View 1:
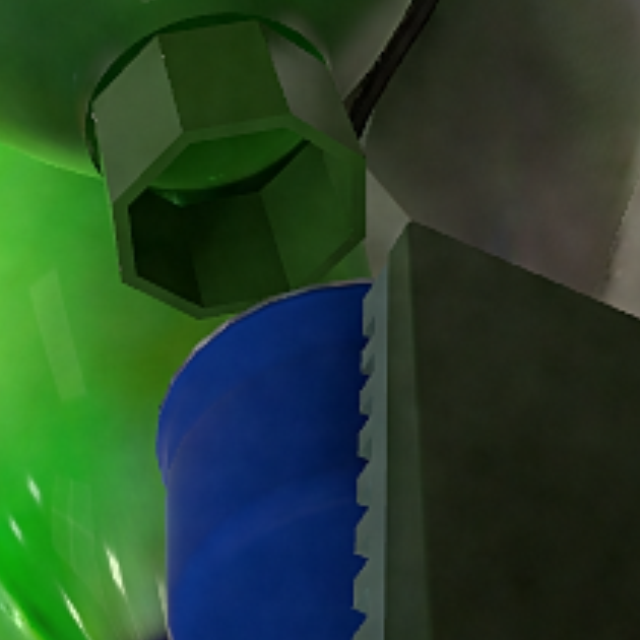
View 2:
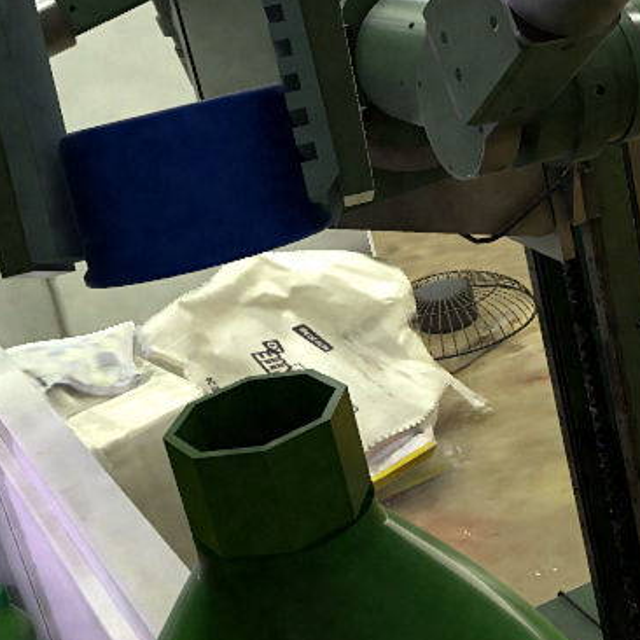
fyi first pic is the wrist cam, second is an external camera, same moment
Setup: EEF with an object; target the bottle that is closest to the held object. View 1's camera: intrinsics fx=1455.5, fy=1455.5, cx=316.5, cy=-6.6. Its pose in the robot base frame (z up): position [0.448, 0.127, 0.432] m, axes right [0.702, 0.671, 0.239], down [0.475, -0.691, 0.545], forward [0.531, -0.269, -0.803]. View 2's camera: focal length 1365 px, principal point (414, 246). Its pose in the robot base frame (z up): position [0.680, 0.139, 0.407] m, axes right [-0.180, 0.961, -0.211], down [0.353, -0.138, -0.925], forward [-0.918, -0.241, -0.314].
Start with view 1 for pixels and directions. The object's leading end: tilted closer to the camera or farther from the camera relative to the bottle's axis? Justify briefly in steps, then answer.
If it were straight, the object would be seen about 53° from end-on
It's seen about 47° from end-on
Its tail end leans 53 - 47 = 6° closer to the camera, so its leading end points farther from the camera
Answer: Farther

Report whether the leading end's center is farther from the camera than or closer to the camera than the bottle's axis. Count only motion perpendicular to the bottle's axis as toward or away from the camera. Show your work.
View 1: leading end at (354, 430), bottle at (243, 221)
View 2: leading end at (211, 252), bottle at (255, 410)
Let g be the gap along the axis, d the offset away from view 1's camera, and s the offset to the right in view 1
s ≈ 3.7 mm
In view 1 it looks 18.4 mm out along the axis: 0.69 g + 0.72 d - 0.01 s = 18.4
In view 2 it looks 20.5 mm out along the axis: 0.92 g - 0.21 d - 0.34 s = 20.5
Solving: g = 24.2 mm, d = 2.4 mm
Answer: Farther

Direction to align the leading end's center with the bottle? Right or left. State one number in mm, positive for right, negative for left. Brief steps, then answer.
Leading end at (354, 430), bottle at (243, 221)
Gap along the axis ≈ 24.3 mm
Pushed straight on, it lands at (287, 226)
Its miss has a component of 40.5 px right
Scale that way ≈ 10.81 px/mm
Offset = 40.5 / 10.81 = 3.7 mm
Answer: -3.7
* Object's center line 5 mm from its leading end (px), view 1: (361, 479)
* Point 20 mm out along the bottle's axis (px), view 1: (292, 386)
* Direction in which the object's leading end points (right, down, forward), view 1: [-0.08, -0.50, 0.86]
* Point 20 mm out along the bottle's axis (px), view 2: (216, 273)
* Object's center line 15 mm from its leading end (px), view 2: (180, 135)
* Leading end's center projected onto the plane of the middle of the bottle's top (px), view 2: (259, 423)
